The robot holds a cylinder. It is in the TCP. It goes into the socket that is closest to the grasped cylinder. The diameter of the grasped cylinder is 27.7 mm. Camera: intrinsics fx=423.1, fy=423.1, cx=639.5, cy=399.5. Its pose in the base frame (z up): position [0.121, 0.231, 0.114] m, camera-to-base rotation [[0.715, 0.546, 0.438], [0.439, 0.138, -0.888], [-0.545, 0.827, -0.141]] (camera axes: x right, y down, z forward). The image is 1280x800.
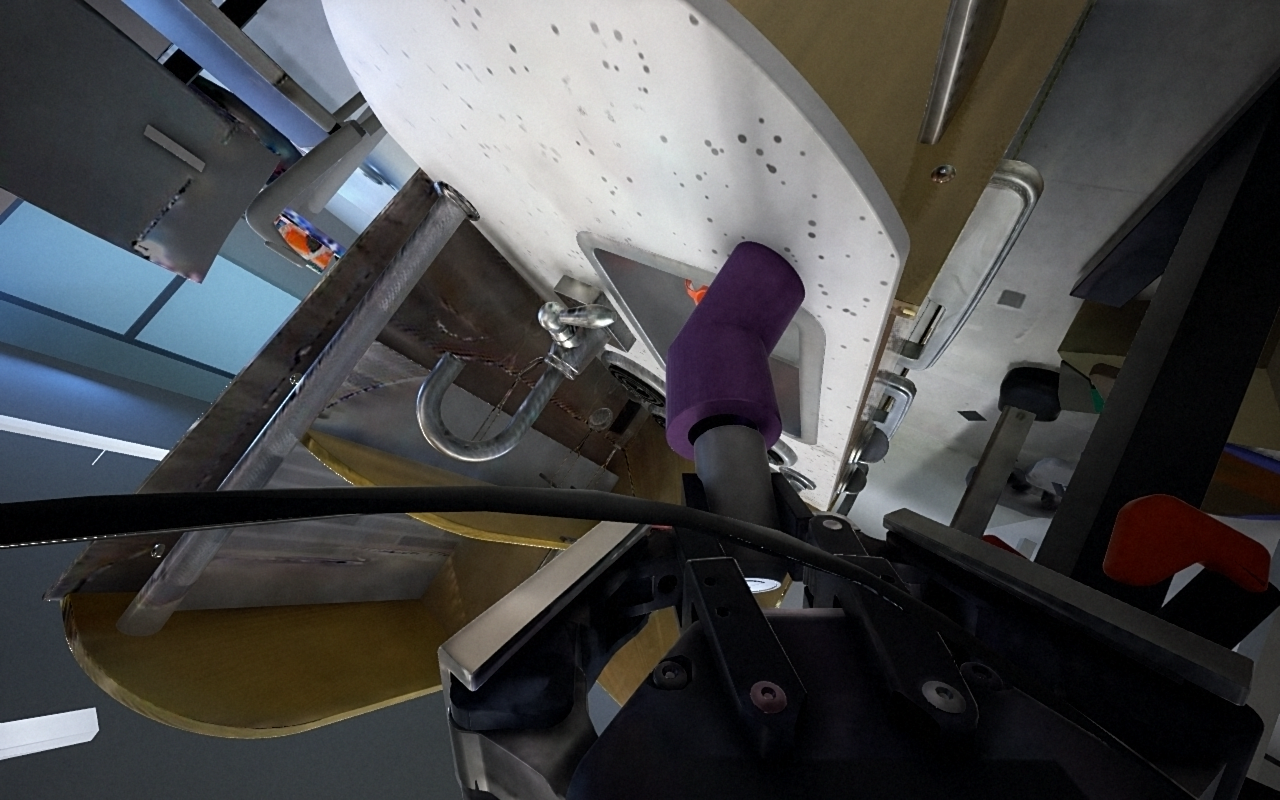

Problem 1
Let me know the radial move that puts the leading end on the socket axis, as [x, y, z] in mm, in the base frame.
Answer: [0.5, -2.0, 1.7]
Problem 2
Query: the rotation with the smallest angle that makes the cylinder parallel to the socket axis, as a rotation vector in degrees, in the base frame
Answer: [-2, -3, 3]
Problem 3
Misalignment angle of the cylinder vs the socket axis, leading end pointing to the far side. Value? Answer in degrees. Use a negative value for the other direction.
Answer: -4
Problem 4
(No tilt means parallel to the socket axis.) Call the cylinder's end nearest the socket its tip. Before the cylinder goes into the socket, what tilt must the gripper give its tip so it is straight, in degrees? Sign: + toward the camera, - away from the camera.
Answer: -4°
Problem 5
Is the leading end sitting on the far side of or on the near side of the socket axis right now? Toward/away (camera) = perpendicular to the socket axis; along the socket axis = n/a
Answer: Near side
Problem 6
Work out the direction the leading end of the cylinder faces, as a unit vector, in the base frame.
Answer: [-0.18, -0.62, -0.76]
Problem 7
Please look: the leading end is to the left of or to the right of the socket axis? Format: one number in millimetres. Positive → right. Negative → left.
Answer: 1.9
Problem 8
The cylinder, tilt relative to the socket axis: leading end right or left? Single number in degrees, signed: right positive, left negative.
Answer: 0
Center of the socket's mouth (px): [722, 435]
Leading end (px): [728, 440]
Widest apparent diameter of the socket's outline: 71 px
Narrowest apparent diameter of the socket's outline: 40 px
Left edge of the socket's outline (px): [688, 438]
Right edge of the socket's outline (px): [758, 432]
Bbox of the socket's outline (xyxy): [687, 414, 758, 454]
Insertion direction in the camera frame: [0.04, -0.77, 0.64]
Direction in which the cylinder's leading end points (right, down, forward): [0.01, -0.81, 0.58]
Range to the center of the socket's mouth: 17.7 cm
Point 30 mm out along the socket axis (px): [730, 503]
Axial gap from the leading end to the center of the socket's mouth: 4.0 mm
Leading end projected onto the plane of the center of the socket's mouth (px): [727, 432]
